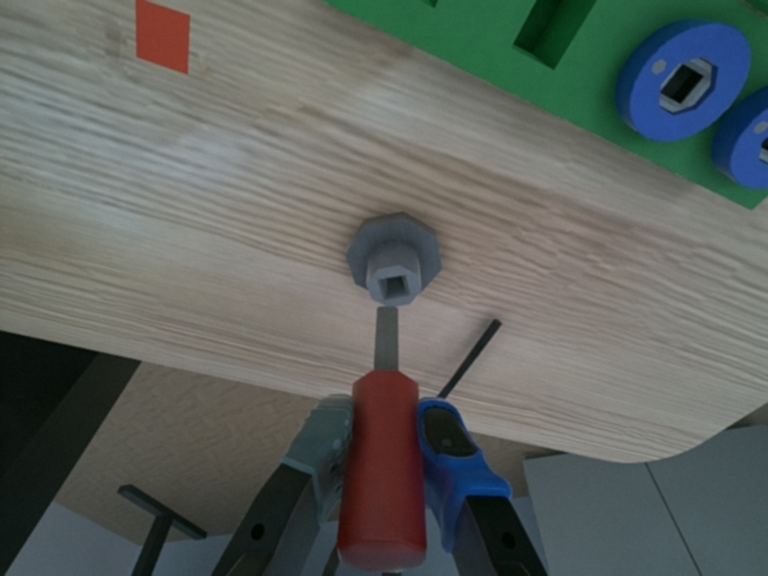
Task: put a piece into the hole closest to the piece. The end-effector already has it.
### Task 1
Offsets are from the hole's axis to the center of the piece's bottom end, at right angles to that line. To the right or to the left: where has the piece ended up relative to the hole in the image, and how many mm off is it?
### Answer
To the left, 2.5 mm

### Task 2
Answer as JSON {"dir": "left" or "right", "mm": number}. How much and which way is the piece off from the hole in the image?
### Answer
{"dir": "left", "mm": 2.5}

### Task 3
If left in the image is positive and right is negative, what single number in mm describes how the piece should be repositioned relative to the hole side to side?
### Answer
-2.5 mm

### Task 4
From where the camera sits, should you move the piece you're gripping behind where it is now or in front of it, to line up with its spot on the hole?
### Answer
Behind

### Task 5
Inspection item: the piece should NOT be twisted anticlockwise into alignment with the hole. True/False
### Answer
False

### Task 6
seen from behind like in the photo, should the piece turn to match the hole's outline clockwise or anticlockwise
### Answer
anticlockwise
